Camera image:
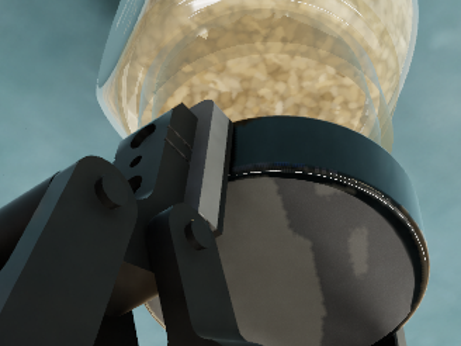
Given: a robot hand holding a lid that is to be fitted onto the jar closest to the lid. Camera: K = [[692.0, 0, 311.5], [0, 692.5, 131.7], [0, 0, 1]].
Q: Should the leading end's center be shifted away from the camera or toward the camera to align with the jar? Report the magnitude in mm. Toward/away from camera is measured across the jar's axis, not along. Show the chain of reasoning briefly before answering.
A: Leading end at [283, 223], jar at [267, 153]
Gap along the axis ≈ 7.5 mm
Pushed straight on, it lands at [281, 202]
Its miss has a component of 50.8 px away from the camera
Scale that way ≈ 3.02 px/mm
Offset = 50.8 / 3.02 = 16.8 mm
=> toward, 16.8 mm
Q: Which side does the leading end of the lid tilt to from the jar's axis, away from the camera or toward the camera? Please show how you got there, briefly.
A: If it were straight, the lid would be seen about 46° from end-on
It's seen about 44° from end-on
Its tail end leans 46 - 44 = 2° toward the camera, so its leading end points away from the camera
=> away
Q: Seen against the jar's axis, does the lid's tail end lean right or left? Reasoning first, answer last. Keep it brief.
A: Leading end at [283, 223]
10 mm back along its center line: [283, 254]
If it were straight, that would be at [287, 254]
The difference has a component of 4.6 px left
At about 4.28 px/mm, that's 4.6 / 4.28 = 1.1 mm
Its tail end leans asin(1.1 / 10) = 6° that way, so its leading end points right
=> left
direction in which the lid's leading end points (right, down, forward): [-0.01, -0.60, 0.80]
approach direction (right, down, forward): [-0.12, -0.62, 0.78]
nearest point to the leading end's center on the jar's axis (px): [269, 173]
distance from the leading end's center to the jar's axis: 16.9 mm
